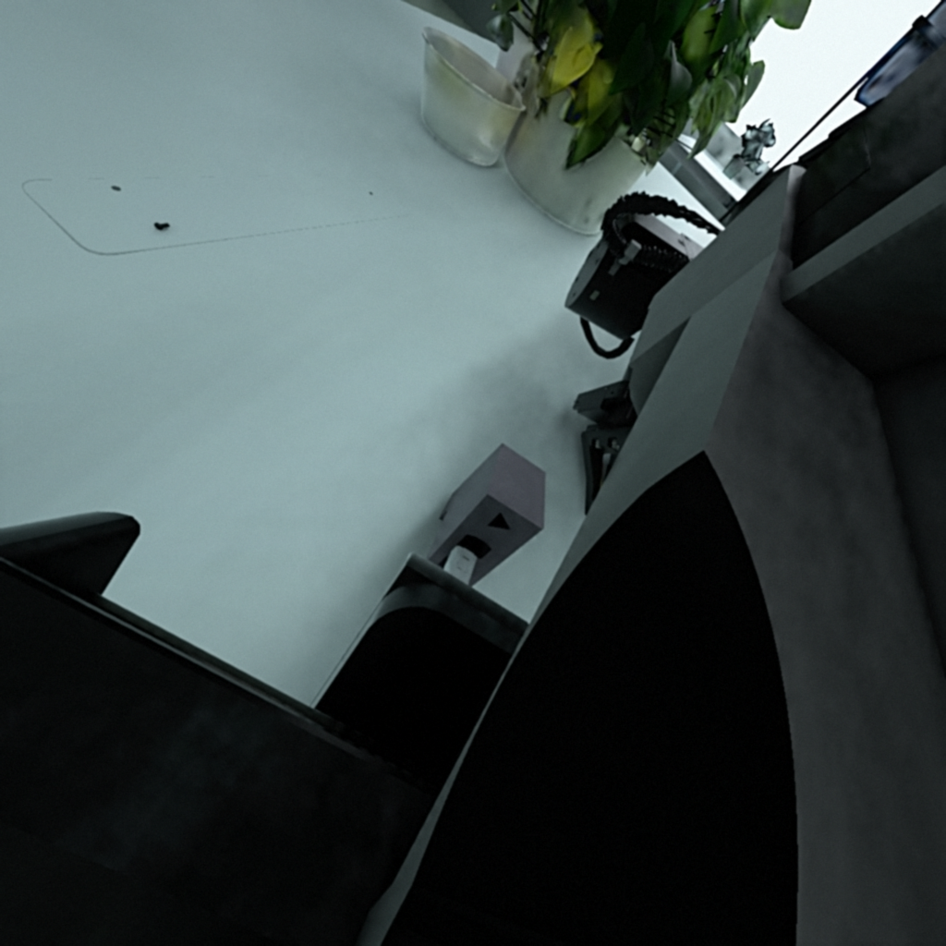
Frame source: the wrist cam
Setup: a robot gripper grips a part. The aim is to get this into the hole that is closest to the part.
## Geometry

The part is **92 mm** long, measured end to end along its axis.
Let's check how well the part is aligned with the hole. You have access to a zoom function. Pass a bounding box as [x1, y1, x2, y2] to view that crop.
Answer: [400, 510, 500, 610]
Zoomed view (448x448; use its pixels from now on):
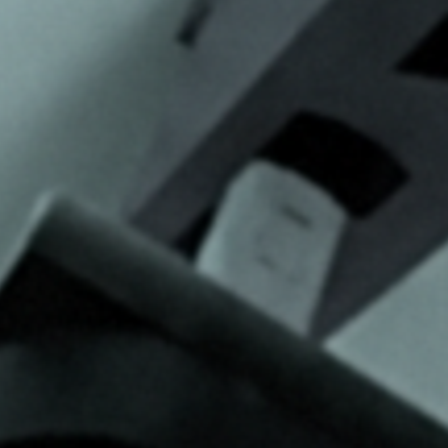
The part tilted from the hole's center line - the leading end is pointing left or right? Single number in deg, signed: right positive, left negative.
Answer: 3
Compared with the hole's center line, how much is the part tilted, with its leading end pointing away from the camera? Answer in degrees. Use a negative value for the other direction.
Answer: -4
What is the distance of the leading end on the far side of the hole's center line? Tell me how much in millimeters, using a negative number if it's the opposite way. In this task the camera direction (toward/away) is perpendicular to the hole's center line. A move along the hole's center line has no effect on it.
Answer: 2.9
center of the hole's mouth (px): (335,164)
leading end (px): (289,199)
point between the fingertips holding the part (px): (224,374)
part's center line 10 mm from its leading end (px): (256,284)
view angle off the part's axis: 56°
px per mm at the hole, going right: 9.9
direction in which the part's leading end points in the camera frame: [0.29, -0.58, 0.76]
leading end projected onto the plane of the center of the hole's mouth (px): (298,172)
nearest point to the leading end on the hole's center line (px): (327,192)
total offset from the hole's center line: 4.4 mm
